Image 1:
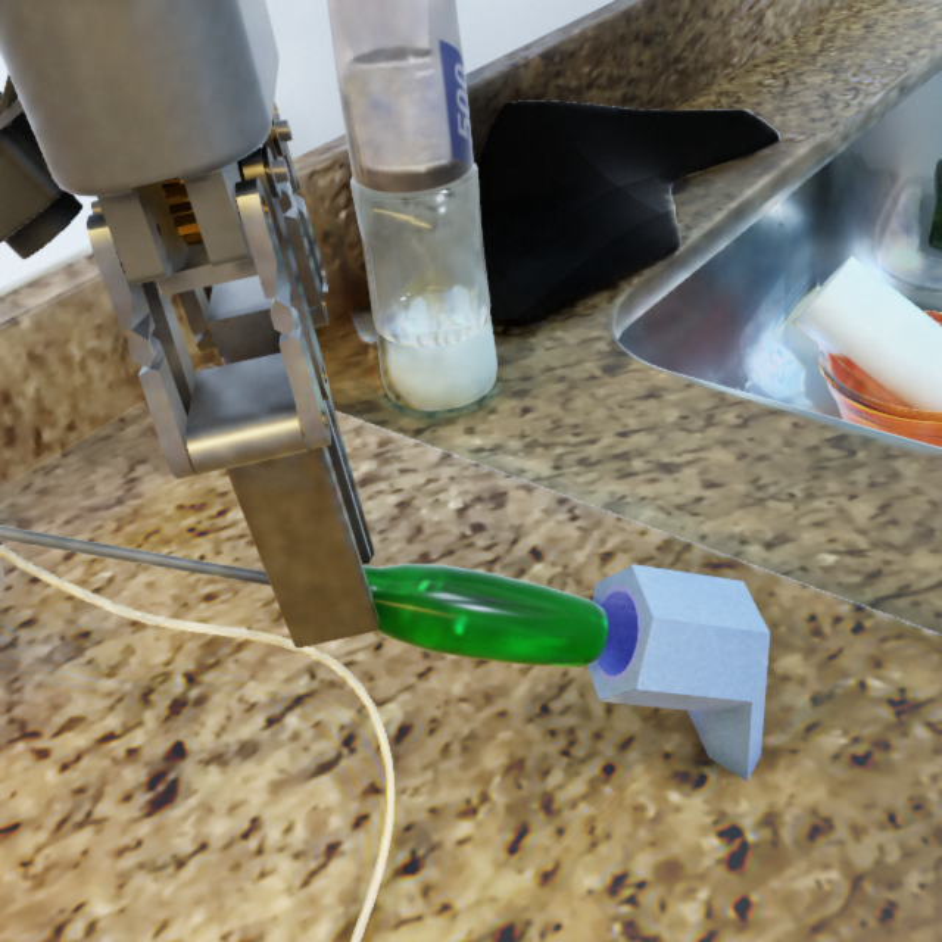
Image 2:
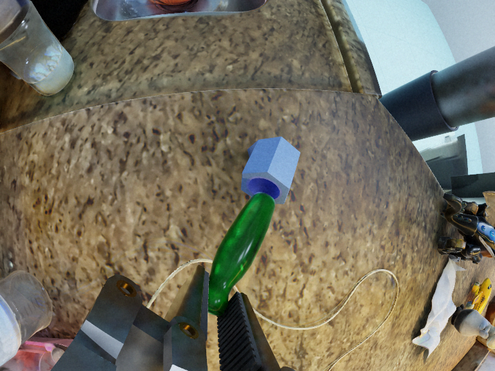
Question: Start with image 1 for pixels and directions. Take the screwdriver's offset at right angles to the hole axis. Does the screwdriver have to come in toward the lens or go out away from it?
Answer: out
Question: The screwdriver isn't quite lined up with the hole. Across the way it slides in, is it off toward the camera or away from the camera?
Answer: toward
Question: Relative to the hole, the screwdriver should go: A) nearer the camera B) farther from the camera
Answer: B
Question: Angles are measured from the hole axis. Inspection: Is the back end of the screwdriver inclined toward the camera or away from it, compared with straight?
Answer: The back end is inclined 5° away from the camera.
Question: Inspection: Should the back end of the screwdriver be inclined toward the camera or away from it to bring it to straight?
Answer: The back end should be inclined 5° toward the camera.
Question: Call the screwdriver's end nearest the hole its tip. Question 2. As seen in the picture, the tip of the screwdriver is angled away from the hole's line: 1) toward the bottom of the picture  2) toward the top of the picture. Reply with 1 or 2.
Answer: 1
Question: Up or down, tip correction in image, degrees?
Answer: Up 3°
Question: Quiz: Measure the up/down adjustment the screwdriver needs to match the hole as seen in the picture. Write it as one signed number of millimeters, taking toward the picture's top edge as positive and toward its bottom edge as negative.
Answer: +1 mm
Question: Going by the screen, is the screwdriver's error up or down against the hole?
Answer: The error is down on the screen.
